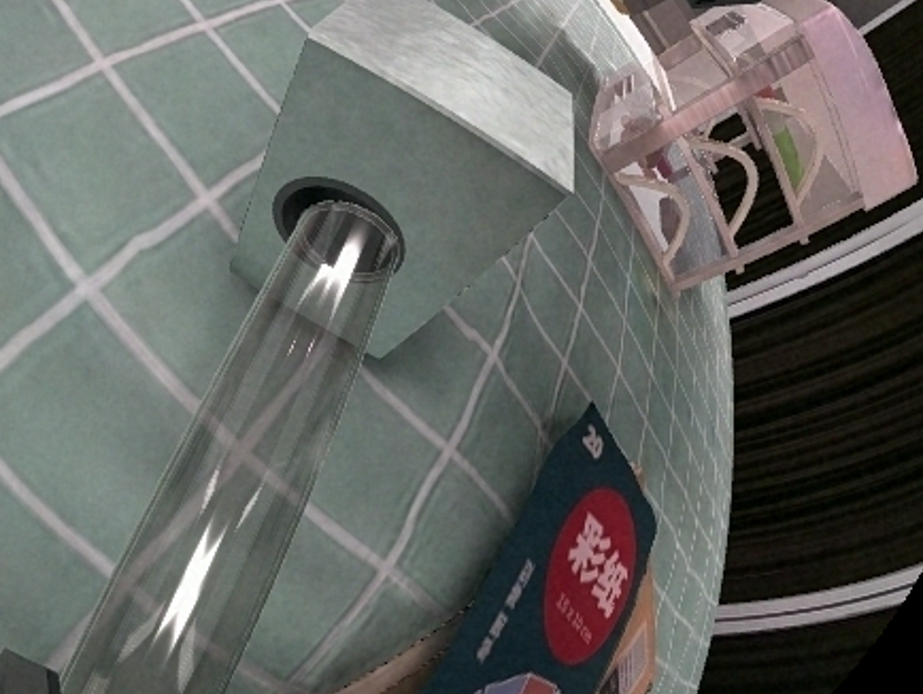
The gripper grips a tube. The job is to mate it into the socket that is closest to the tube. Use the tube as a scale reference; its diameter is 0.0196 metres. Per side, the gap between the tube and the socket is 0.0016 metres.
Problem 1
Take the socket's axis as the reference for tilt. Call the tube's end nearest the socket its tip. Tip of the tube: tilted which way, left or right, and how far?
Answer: 4° to the left
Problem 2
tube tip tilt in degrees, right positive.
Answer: -4
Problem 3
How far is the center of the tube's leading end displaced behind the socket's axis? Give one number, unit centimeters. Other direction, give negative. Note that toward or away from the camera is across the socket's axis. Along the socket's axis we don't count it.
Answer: -0.2
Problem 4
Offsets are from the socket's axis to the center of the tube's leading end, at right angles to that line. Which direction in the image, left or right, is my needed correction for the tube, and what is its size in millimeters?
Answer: Left, 2 mm
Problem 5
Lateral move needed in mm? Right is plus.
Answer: -2 mm
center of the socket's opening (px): (336, 234)
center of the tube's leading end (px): (348, 240)
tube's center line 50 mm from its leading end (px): (226, 508)
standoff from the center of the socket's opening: 0.1 cm
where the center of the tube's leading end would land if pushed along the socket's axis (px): (351, 235)
